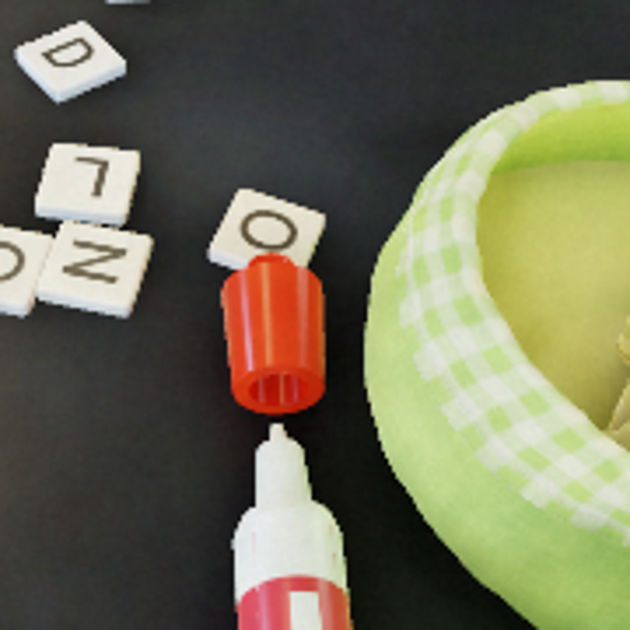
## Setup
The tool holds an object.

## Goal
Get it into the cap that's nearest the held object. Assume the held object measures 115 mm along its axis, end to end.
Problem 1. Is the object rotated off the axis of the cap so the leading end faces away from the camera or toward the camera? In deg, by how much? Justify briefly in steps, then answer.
If it were straight, the object would be seen about 59° from end-on
It's seen about 49° from end-on
Its tail end leans 59 - 49 = 10° toward the camera, so its leading end points away from the camera
So: away, 10 deg
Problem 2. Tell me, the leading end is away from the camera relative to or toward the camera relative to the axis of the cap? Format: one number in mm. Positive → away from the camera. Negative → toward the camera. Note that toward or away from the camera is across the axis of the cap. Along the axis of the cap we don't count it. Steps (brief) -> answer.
Leading end at (277, 426), cap at (278, 390)
Gap along the axis ≈ 4.6 mm
Pushed straight in, it lands at (275, 404)
Its miss has a component of 13.5 px away from the camera
Scale that way ≈ 3.01 px/mm
Offset = 13.5 / 3.01 = 4.5 mm
So: 4.5
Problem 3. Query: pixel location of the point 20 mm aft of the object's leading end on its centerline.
(285, 515)
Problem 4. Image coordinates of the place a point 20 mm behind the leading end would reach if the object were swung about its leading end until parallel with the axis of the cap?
(282, 526)
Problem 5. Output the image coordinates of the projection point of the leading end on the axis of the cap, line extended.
(280, 412)
